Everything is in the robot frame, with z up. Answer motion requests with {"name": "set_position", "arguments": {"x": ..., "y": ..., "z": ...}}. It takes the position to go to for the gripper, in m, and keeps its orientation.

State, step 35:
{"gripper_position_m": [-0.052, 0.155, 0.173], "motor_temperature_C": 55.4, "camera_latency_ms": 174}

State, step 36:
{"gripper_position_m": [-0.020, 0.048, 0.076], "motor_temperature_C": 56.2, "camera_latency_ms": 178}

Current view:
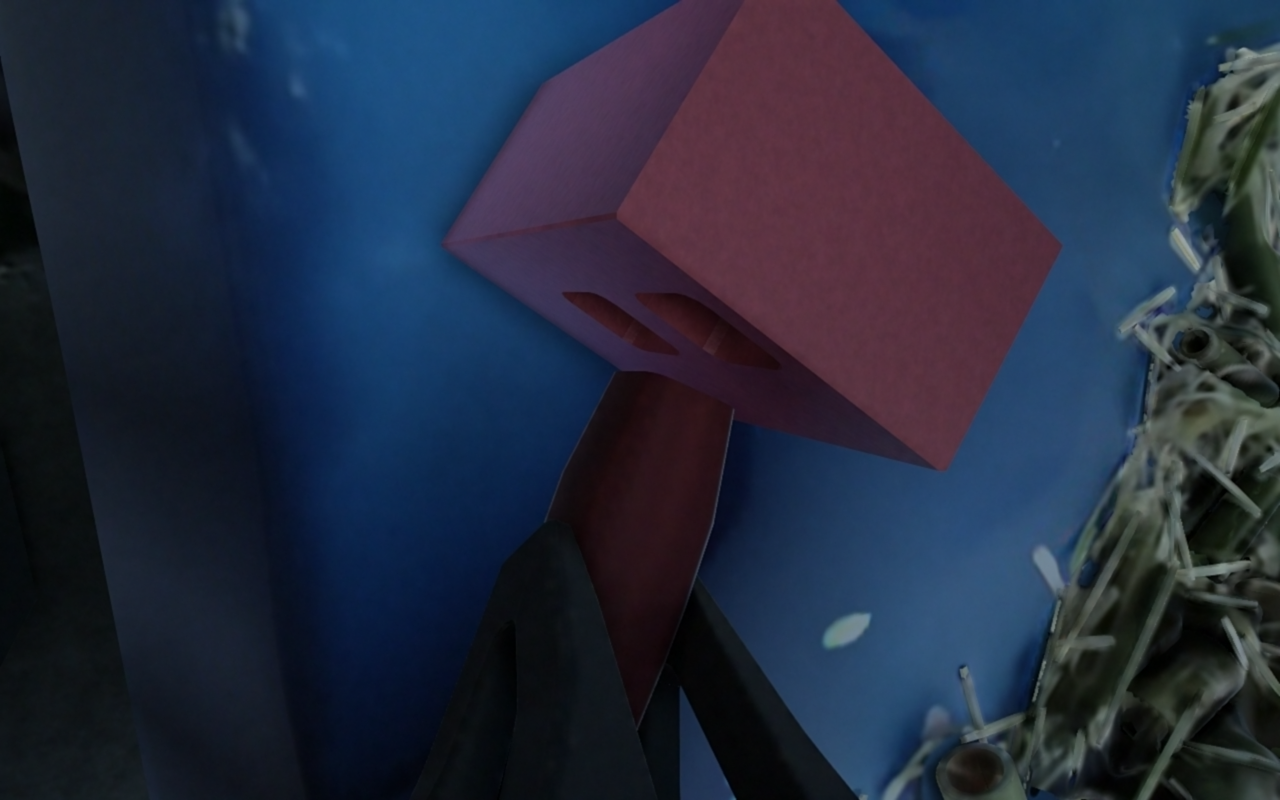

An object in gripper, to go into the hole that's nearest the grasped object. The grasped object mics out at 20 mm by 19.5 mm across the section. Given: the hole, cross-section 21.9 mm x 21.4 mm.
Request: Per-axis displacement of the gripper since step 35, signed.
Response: [0.032, -0.107, -0.097]
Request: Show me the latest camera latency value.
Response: 178 ms
